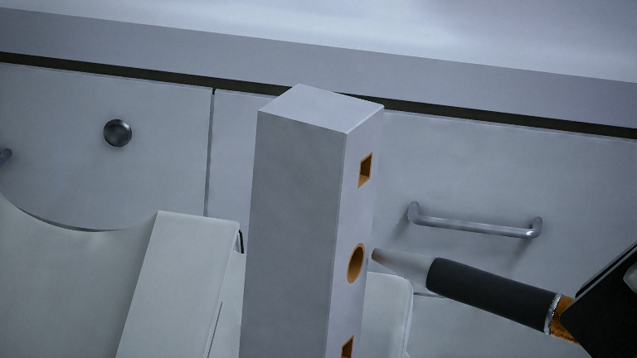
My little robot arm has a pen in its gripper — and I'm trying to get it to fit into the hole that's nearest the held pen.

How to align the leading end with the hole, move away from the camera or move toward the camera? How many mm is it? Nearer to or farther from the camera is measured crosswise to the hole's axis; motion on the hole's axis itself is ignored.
toward, 8.4 mm
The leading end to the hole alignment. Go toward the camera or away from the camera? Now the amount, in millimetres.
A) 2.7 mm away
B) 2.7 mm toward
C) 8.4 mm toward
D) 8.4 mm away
C
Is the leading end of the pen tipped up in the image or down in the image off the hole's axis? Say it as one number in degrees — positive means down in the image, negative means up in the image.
-2.7
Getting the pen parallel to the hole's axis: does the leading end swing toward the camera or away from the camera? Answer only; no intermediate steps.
away
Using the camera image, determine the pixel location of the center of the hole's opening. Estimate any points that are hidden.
(355, 263)
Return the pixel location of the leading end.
(373, 253)
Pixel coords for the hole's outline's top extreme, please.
(360, 246)
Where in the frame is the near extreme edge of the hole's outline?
(350, 261)
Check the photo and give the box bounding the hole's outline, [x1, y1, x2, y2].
[348, 246, 363, 279]
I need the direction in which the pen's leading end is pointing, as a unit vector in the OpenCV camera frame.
[-0.90, -0.30, 0.31]
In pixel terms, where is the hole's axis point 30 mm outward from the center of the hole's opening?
(453, 291)
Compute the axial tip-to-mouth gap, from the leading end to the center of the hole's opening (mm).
1.4 mm
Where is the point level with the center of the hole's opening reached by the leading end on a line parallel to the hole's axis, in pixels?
(369, 252)
